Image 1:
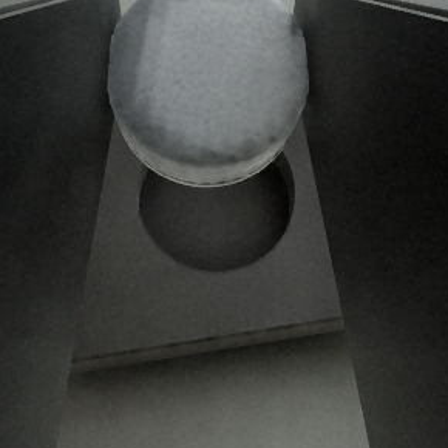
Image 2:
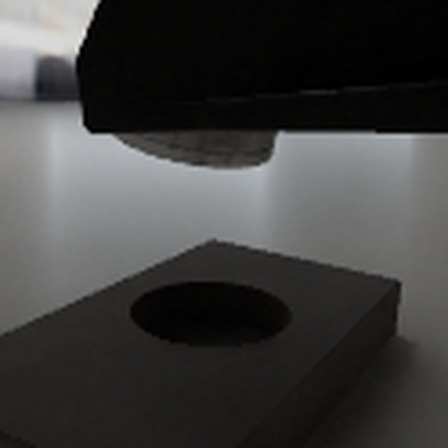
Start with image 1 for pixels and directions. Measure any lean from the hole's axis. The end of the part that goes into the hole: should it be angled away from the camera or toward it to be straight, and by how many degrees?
Toward the camera, 11°

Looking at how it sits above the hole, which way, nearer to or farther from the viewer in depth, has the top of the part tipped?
Toward the viewer

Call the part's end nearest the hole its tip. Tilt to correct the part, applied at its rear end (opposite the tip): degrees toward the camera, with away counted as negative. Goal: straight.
-11°

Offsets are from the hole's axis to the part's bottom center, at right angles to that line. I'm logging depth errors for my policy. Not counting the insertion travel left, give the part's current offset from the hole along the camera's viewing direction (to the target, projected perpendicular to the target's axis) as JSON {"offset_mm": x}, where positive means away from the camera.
{"offset_mm": 3.6}

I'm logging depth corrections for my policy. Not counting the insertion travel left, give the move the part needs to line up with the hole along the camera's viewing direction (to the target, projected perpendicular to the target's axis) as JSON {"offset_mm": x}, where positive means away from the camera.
{"offset_mm": -3.6}

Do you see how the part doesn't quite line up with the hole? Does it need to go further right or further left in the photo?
It needs to go further right.
